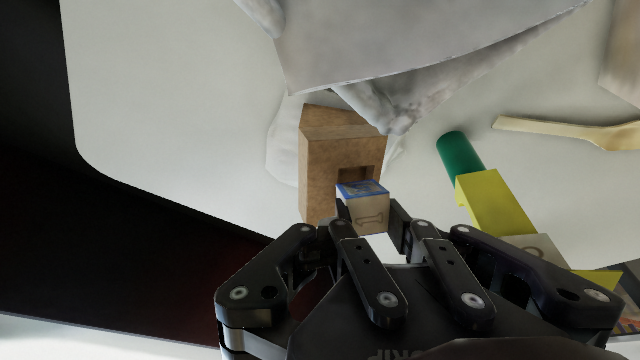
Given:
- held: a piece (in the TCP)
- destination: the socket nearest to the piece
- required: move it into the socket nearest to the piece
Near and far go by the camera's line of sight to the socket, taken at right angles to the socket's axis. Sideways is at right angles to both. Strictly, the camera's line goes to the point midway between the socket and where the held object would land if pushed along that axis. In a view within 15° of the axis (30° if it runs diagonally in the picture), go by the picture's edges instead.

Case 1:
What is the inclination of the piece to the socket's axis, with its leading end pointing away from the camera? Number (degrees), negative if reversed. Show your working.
If it were straight, the piece would be seen about 43° from end-on
It's seen about 27° from end-on
Its tail end leans 43 - 27 = 16° nearer to the camera, so its leading end points further from the camera
So: 16
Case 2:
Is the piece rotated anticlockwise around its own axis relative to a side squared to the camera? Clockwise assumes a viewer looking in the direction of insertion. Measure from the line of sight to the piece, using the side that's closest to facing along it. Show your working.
Across its leading end, its midline runs from (336, 201) to (374, 196)
Square to the camera, that would run from (340, 210) to (370, 187)
So it's rolled about 32° clockwise
So: No
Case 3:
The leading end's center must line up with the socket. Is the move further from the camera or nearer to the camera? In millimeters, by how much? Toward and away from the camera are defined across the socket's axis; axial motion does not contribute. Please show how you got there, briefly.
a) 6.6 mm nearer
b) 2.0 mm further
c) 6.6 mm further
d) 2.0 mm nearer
Leading end at (355, 199), socket at (354, 183)
Gap along the axis ≈ 12.6 mm
Pushed straight in, it lands at (349, 190)
Its miss has a component of 1.9 px further from the camera
Scale that way ≈ 0.94 px/mm
Offset = 1.9 / 0.94 = 2.0 mm
So: d
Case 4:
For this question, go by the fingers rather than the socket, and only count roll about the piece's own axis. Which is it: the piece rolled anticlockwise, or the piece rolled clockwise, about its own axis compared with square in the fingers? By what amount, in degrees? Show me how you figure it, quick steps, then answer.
Across its leading end, its midline runs from (336, 201) to (374, 196)
Square in the fingers, that would run from (336, 199) to (373, 198)
So it's rolled about 6° anticlockwise
So: 6 degrees anticlockwise
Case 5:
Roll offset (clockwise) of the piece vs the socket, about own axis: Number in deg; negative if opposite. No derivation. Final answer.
-5
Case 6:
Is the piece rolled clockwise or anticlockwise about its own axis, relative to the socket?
Anticlockwise
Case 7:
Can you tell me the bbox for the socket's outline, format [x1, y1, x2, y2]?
[335, 164, 375, 202]
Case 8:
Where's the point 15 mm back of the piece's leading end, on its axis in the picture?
(361, 206)
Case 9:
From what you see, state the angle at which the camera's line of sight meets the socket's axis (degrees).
40
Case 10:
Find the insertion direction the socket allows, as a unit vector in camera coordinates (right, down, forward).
[-0.30, -0.49, 0.82]
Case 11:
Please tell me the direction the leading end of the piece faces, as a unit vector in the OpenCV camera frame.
[-0.14, -0.29, 0.95]
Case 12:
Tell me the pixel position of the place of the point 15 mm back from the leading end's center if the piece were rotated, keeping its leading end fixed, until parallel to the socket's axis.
(364, 210)
